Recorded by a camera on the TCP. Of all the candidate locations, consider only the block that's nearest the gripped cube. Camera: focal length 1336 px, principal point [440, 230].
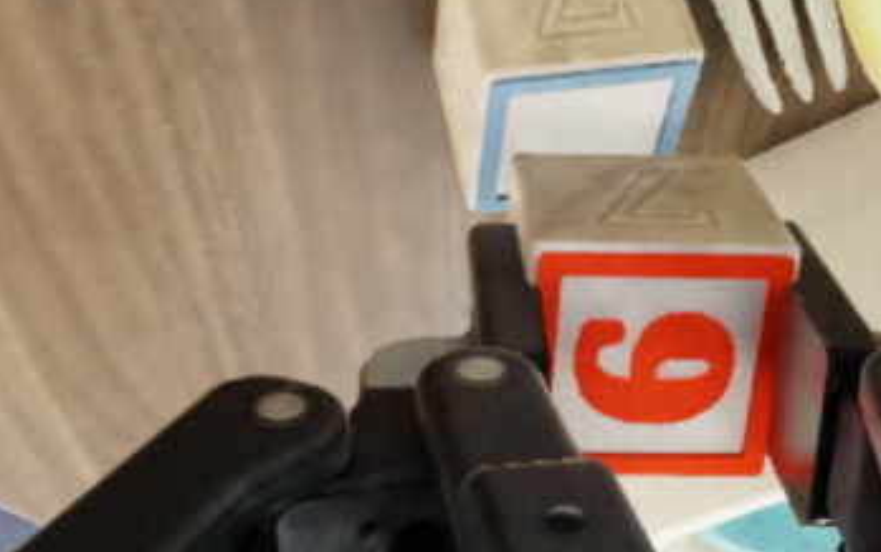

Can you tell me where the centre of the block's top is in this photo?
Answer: [582, 142]

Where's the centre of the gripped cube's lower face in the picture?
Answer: [616, 258]

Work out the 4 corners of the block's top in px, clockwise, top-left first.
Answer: [490, 85], [704, 62], [661, 192], [473, 215]

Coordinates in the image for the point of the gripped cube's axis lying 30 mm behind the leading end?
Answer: [656, 368]

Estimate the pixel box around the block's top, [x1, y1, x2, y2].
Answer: [473, 62, 704, 215]

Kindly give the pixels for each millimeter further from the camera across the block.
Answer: 4.2

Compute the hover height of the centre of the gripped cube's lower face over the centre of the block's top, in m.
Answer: 0.0161 m

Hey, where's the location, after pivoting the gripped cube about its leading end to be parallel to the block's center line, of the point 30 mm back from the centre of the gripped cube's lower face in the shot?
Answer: [681, 462]

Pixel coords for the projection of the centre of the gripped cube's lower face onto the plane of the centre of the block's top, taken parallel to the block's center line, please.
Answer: [587, 163]

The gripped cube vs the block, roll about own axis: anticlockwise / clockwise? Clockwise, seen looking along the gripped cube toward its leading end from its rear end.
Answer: clockwise

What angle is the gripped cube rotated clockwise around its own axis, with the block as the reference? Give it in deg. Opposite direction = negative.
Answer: +2

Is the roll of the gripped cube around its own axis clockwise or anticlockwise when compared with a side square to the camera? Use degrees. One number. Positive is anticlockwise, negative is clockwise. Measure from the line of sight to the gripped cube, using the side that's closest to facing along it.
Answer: -22

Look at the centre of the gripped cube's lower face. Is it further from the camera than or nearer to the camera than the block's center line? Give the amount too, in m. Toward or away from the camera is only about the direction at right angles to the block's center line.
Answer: further, 0.0051 m

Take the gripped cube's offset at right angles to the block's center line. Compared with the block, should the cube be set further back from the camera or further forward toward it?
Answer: Further forward

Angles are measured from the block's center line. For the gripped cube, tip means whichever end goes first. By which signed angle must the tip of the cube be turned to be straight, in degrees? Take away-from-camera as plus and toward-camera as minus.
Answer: -34°

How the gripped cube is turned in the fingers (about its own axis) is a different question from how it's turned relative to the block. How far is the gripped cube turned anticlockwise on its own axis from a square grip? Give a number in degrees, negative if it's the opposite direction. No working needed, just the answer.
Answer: -2
